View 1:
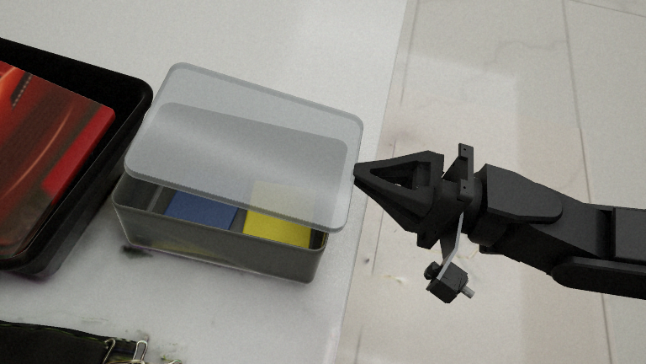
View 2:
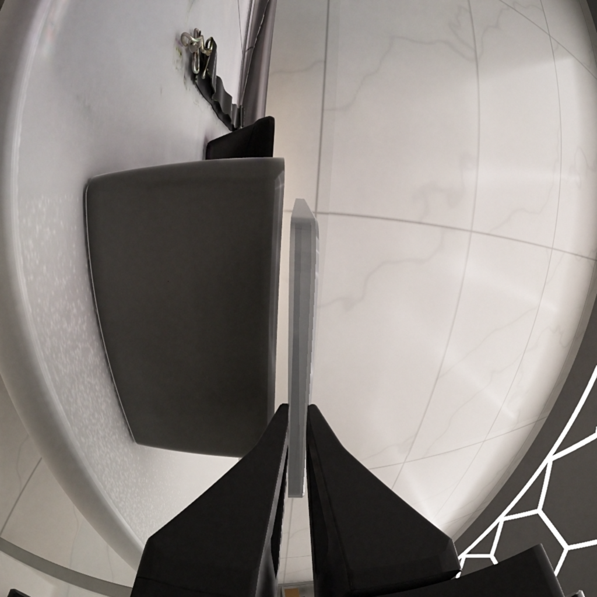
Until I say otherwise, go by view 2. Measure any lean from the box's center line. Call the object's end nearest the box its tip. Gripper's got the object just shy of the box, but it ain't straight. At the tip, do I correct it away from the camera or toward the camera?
Toward

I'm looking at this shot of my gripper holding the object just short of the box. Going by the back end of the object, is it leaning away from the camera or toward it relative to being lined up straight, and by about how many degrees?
Toward the camera, 8°

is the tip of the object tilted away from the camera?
yes

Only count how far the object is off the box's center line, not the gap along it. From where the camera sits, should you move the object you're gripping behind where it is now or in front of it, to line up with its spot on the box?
Behind

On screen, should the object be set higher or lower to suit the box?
higher

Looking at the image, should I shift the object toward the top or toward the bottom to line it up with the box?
Shift it toward the top of the image.
